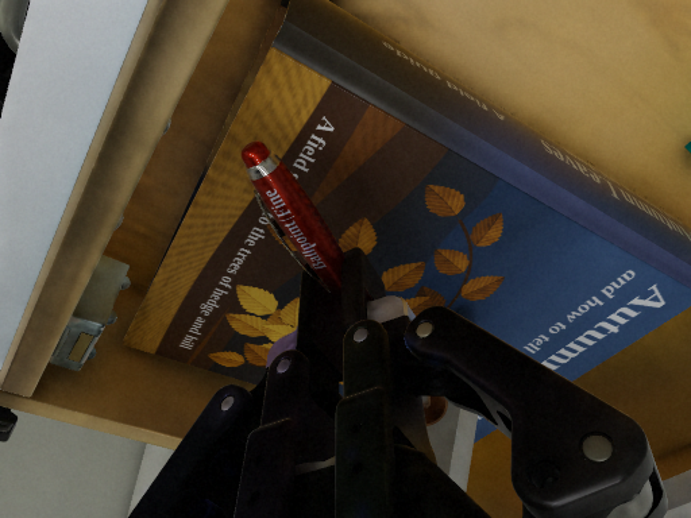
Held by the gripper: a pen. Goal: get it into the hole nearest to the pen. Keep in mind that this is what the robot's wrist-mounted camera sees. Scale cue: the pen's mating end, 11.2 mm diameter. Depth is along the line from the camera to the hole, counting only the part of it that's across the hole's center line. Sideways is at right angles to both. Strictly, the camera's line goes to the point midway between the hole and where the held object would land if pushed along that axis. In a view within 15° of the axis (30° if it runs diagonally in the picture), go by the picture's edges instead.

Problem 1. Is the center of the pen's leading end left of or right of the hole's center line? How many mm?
right, 0.3 mm
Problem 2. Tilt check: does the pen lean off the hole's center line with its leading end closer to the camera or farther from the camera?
closer
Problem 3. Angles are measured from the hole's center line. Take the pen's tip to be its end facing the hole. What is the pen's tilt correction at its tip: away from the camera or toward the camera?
The tip needs 6.2° away from the camera.
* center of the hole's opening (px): [426, 405]
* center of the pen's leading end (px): [426, 404]
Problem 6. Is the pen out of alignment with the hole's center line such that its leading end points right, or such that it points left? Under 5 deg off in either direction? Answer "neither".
neither
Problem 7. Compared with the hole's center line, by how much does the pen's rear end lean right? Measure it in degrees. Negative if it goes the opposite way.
-0.6
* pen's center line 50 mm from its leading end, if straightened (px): [384, 339]
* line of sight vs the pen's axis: 38.8 deg
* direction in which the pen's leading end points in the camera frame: [0.46, 0.70, 0.54]
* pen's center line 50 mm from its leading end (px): [377, 331]
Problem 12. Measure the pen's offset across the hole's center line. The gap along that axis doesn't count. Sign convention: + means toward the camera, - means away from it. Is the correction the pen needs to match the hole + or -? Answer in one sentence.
The correction is -.
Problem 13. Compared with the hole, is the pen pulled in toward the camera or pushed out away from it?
Pulled in
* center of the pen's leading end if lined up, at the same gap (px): [424, 401]
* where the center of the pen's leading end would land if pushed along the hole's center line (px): [429, 408]
